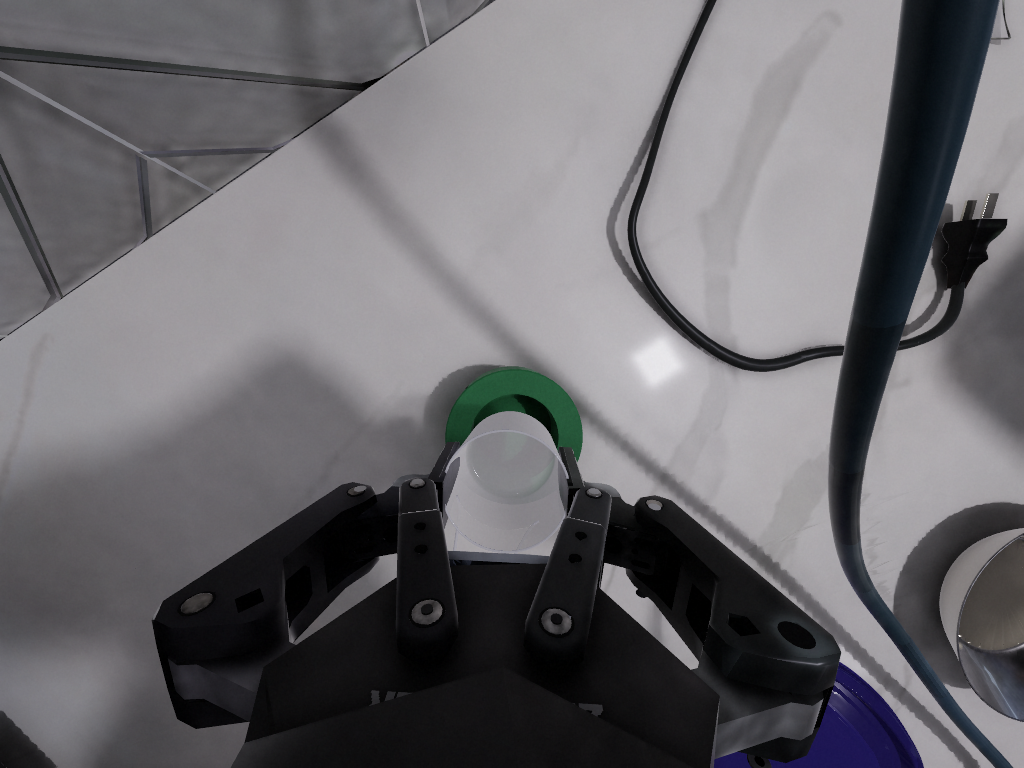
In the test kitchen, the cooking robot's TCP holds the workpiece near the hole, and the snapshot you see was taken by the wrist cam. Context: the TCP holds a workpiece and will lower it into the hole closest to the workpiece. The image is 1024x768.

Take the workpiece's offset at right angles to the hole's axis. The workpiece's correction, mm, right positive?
2.6 mm

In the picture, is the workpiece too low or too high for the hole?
It's too low in the picture.

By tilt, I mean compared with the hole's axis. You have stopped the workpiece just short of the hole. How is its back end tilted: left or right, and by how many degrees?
Left, 4.1°

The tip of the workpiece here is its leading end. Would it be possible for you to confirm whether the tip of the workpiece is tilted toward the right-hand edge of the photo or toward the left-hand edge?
It is tilted toward the right-hand edge.

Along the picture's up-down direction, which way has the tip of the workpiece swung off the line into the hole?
Upward

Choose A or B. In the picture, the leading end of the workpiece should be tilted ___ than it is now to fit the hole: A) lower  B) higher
A

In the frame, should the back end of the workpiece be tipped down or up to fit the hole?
up
